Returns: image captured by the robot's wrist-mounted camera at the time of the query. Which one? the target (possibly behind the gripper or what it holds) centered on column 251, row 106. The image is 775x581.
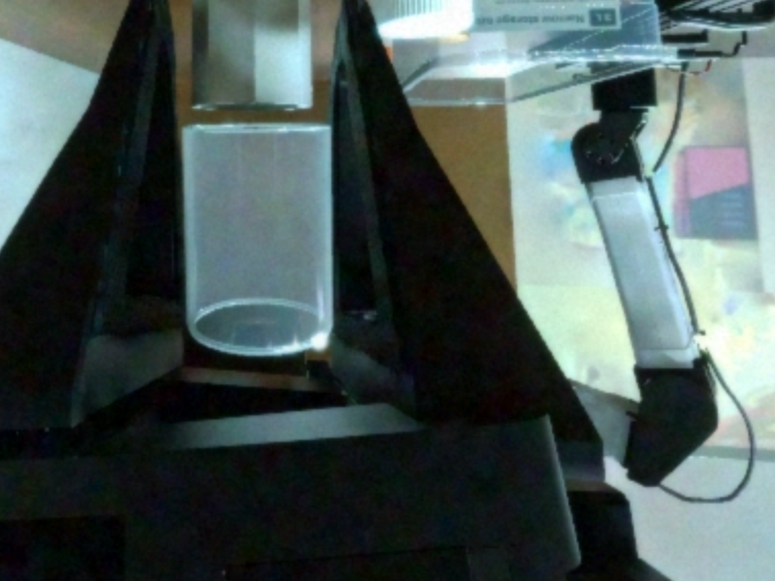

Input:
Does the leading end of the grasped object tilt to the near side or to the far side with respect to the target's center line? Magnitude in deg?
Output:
4° to the near side

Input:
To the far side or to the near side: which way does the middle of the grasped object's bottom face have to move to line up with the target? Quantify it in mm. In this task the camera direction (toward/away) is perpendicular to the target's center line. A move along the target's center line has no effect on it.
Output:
Unclear from this view: somewhere between 4.0 mm to the near side and 20.0 mm to the far side. I'd look again from closer, or from another side.

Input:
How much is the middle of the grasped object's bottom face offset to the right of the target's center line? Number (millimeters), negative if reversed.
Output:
+0.9
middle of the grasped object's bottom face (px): [256, 125]
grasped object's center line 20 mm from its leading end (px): [257, 221]
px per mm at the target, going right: 4.7
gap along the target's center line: 4.0 mm
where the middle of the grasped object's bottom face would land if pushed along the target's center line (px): [255, 106]
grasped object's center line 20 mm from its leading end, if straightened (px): [256, 222]
